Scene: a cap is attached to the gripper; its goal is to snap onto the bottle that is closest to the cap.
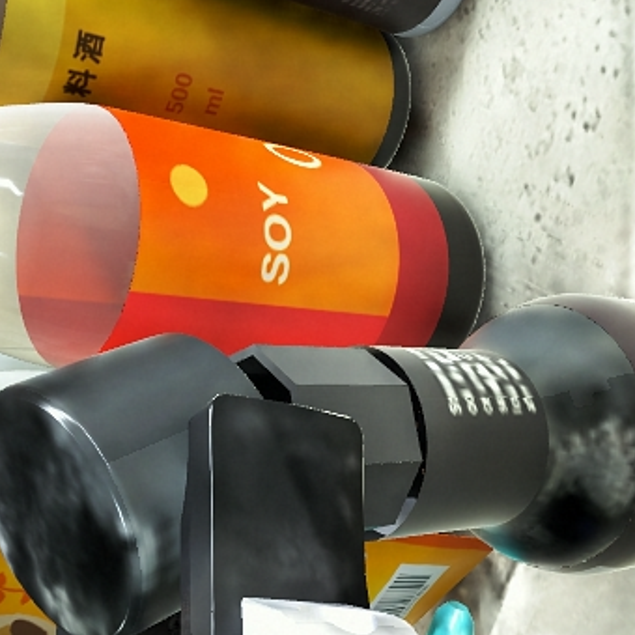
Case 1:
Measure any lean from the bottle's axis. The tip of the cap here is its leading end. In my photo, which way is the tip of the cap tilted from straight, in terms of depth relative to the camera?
Away from the camera
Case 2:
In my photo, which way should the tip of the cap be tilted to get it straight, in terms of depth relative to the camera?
Toward the camera
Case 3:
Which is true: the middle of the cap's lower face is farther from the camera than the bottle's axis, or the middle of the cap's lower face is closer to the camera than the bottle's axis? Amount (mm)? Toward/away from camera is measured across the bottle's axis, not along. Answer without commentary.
Farther, 0.3 mm
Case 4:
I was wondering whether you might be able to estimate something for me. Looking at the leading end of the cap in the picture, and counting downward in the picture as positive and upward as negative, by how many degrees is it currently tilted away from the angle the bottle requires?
-18°
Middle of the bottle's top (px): [244, 447]
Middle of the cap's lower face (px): [204, 450]
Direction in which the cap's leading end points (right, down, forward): [0.66, -0.26, 0.71]
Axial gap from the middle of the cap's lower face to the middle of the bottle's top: 6.4 mm
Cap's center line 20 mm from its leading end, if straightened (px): [65, 456]
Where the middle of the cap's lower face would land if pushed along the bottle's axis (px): [242, 448]
